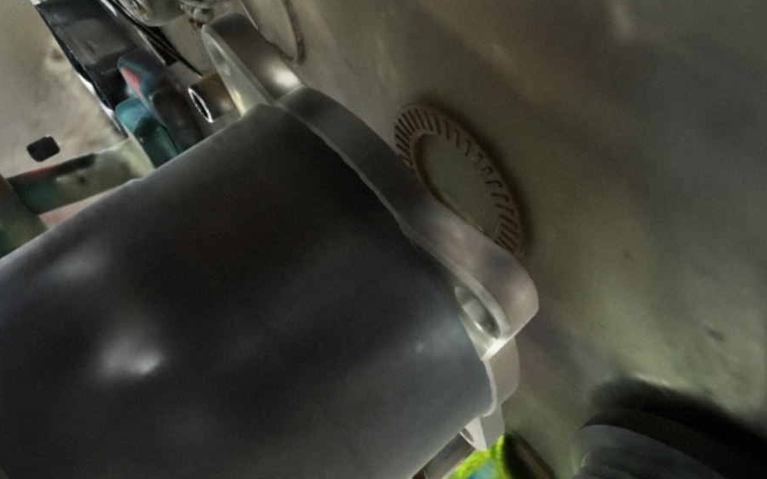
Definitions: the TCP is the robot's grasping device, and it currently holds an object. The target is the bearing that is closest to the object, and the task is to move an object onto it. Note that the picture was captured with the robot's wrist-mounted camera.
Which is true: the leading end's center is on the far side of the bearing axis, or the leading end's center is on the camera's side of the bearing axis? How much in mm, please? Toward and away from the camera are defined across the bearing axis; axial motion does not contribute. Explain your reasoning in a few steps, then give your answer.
Leading end at [380, 240], bearing at [451, 189]
Gap along the axis ≈ 32.2 mm
Pushed straight on, it lands at [454, 187]
Its miss has a component of 3.6 px towards the camera
Scale that way ≈ 1.19 px/mm
Offset = 3.6 / 1.19 = 3.0 mm
Answer: 3.0 mm to the camera's side
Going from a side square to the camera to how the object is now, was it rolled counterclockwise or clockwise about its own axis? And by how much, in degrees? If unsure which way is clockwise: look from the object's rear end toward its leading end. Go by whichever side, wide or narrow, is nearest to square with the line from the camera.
28° counterclockwise
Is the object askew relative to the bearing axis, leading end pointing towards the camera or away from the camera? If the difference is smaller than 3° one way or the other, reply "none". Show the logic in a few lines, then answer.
If it were straight, the object would be seen about 74° from end-on
It's seen about 74° from end-on
Its rear end leans 74 - 74 = 0°
Answer: none
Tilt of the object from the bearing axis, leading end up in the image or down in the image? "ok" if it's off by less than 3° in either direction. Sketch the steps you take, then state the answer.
Leading end at [380, 240]
50 mm back along its center line: [250, 339]
If it were straight, that would be at [249, 336]
The difference has a component of 3.1 px down in the image
At about 3.38 px/mm, that's 3.1 / 3.38 = 0.9 mm
Its rear end leans asin(0.9 / 50) = 1° that way, so its leading end points up in the image
Answer: ok
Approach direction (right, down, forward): [0.76, -0.55, 0.36]
